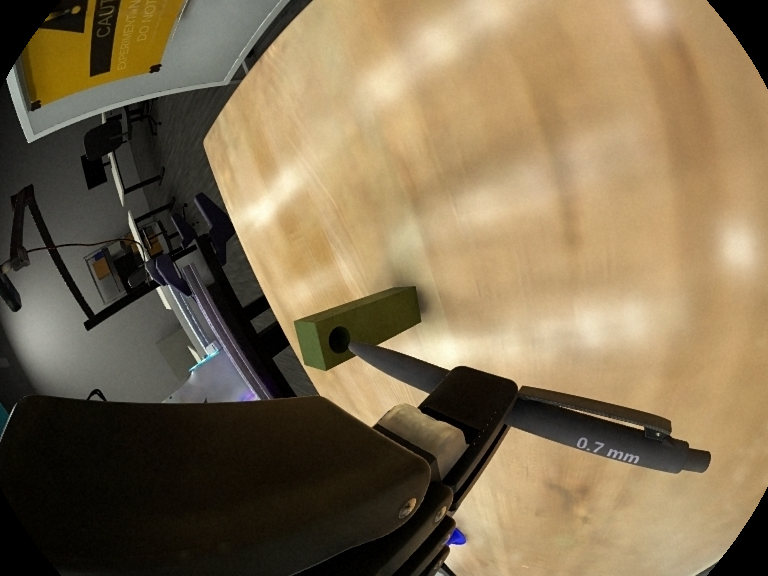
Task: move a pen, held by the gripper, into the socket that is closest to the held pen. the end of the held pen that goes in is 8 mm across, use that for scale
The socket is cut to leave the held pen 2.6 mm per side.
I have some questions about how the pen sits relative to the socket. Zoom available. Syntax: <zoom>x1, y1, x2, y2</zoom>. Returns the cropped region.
<zoom>280, 290, 410, 420</zoom>
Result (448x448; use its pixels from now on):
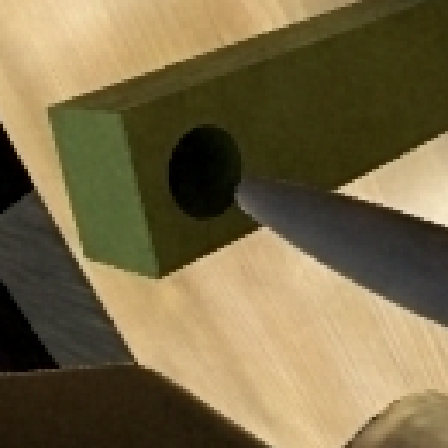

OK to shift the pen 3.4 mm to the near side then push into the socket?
No. That move goes the wrong way. Swing the pen's back end 10.6° toward the top of the picture, pivoting on its leading end. Shift the pen 3.4 mm to the far side. Then push it straight in.

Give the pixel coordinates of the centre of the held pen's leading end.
(246, 190)

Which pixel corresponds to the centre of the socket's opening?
(206, 172)

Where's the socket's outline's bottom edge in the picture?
(200, 219)

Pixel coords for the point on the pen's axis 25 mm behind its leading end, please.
(393, 252)

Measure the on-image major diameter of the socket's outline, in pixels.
95 px

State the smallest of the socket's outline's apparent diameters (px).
74 px

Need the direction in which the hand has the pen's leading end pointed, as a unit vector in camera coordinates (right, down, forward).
[-0.72, -0.14, 0.68]

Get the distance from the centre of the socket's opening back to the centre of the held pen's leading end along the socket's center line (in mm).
12.5 mm

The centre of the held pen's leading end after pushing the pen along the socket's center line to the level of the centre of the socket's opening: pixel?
(185, 181)
